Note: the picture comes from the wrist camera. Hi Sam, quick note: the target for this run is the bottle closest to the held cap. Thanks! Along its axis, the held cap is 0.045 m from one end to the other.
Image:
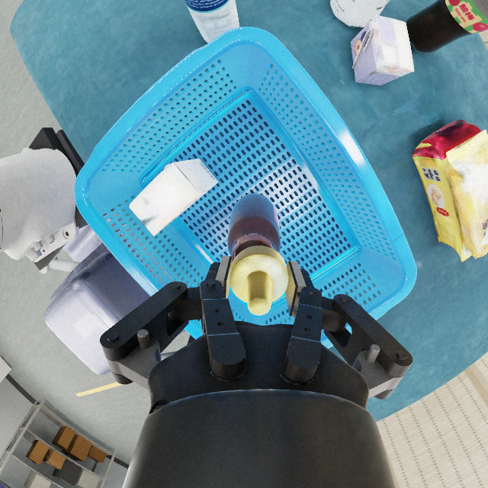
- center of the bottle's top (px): (253, 258)
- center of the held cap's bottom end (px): (258, 271)
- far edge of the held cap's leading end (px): (258, 294)
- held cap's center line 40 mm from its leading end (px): (259, 302)
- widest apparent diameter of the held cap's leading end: 55 px
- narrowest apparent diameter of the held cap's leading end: 49 px
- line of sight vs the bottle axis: 24°
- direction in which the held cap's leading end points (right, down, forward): [0.05, -0.36, 0.93]
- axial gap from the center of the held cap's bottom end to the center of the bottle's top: 19.0 mm
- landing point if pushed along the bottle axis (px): (258, 260)
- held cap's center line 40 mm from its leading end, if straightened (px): (259, 302)
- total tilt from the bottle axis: 0°
